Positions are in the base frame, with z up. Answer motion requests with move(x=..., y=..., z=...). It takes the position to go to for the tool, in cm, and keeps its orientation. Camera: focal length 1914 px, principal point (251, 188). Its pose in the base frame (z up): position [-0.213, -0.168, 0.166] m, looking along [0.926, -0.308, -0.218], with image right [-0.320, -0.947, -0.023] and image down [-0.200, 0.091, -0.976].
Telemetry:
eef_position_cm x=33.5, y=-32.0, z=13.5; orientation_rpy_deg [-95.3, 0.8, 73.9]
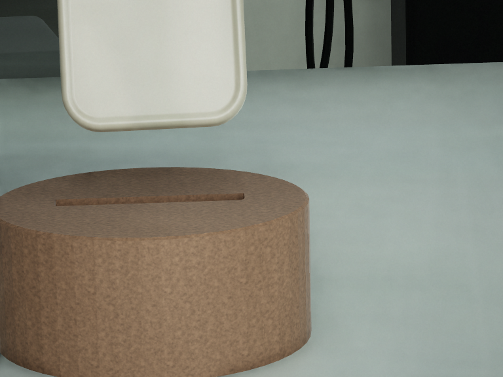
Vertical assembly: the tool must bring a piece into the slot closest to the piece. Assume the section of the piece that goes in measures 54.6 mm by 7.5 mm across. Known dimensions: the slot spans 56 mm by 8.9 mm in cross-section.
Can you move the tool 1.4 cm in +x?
move(x=34.9, y=-32.0, z=13.5)
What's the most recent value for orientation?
[-95.3, 0.8, 73.9]
